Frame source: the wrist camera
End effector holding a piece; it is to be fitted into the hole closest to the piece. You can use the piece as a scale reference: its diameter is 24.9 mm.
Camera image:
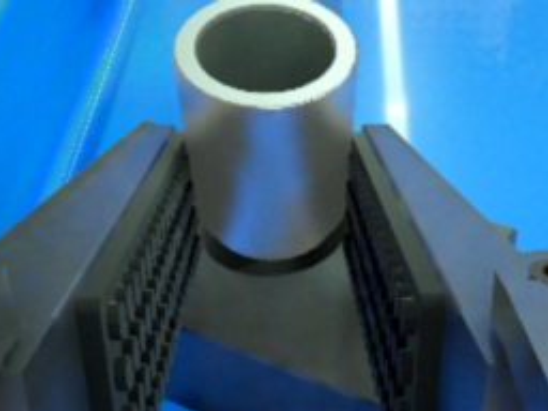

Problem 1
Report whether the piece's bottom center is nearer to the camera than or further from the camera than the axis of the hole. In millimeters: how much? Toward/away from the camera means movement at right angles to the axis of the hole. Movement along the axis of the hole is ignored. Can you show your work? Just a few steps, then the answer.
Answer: Bottom at [271, 213], hole at [273, 227]
Gap along the axis ≈ 11.8 mm
Pushed straight in, it lands at [277, 267]
Its miss has a component of 40.7 px nearer to the camera
Scale that way ≈ 3.49 px/mm
Offset = 40.7 / 3.49 = 11.7 mm
Answer: Nearer, 11.7 mm
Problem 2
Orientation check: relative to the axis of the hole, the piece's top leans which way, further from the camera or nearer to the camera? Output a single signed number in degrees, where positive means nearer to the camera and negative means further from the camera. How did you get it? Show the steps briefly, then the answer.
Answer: If it were straight, the piece would be seen about 53° from end-on
It's seen about 45° from end-on
Its top leans 53 - 45 = 8° nearer to the camera, so its bottom points further from the camera
Answer: +8
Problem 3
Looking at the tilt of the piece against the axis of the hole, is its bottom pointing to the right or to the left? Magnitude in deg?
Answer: Left, 3°
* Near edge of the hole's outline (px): [278, 275]
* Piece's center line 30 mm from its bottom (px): [266, 53]
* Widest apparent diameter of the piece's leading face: 127 px
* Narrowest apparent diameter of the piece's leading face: 92 px
